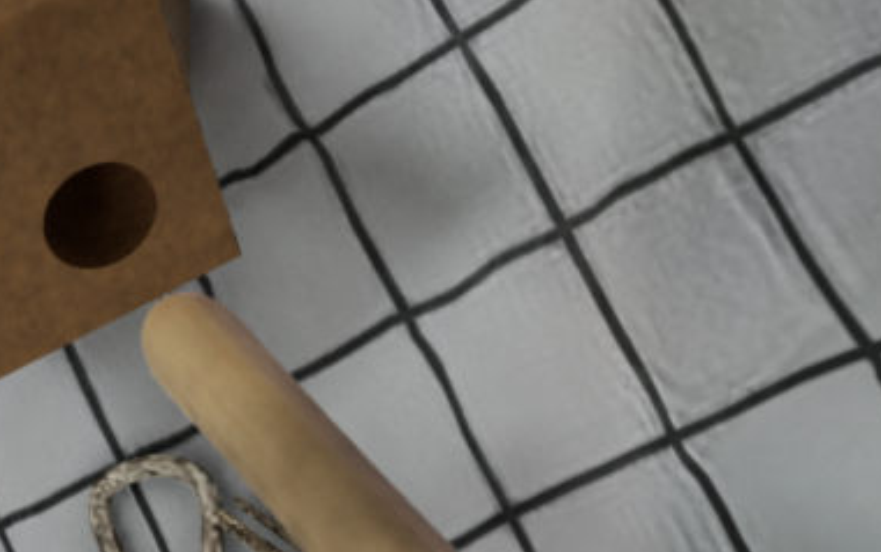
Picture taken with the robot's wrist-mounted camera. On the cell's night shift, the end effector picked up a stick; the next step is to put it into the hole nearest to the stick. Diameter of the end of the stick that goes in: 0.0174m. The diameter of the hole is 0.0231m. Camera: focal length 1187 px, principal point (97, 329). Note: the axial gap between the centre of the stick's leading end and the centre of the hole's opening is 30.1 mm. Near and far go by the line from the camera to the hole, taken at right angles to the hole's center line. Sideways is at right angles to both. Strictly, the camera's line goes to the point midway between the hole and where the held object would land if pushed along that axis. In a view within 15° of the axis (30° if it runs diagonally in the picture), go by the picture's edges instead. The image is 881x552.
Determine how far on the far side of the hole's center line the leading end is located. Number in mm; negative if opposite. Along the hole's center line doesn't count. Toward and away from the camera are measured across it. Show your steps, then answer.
Leading end at (173, 322), hole at (100, 216)
Gap along the axis ≈ 30.1 mm
Pushed straight in, it lands at (114, 236)
Its miss has a component of 24.0 px farther from the camera
Scale that way ≈ 4.17 px/mm
Offset = 24.0 / 4.17 = 5.8 mm
Final answer: 5.8
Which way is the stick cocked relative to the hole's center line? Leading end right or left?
Left
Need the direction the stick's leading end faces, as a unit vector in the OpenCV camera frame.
[-0.39, -0.50, 0.77]
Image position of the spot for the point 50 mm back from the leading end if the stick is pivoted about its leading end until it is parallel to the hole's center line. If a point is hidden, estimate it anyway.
(307, 516)
